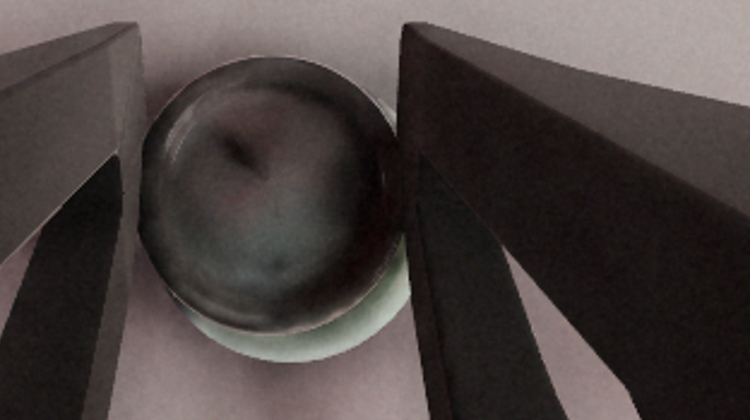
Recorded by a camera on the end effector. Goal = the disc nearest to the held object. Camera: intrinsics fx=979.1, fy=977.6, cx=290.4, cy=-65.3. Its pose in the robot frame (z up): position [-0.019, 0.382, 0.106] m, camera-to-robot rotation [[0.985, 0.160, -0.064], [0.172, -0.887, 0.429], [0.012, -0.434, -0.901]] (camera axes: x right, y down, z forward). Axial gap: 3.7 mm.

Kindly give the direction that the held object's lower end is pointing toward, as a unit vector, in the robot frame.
[0.02, -0.04, -1.00]
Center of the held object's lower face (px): (271, 190)
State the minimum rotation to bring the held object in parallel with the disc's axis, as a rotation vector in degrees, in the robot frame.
[2, 1, 0]
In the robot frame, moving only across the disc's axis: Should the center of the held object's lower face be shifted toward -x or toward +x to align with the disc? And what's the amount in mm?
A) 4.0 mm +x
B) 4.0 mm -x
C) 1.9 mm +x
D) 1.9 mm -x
C
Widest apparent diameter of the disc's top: 294 px
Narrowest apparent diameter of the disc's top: 284 px
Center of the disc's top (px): (289, 202)
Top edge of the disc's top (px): (289, 64)
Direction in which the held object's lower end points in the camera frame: [0.00, 0.47, 0.88]
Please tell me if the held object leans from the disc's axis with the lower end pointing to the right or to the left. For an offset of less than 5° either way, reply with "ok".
ok
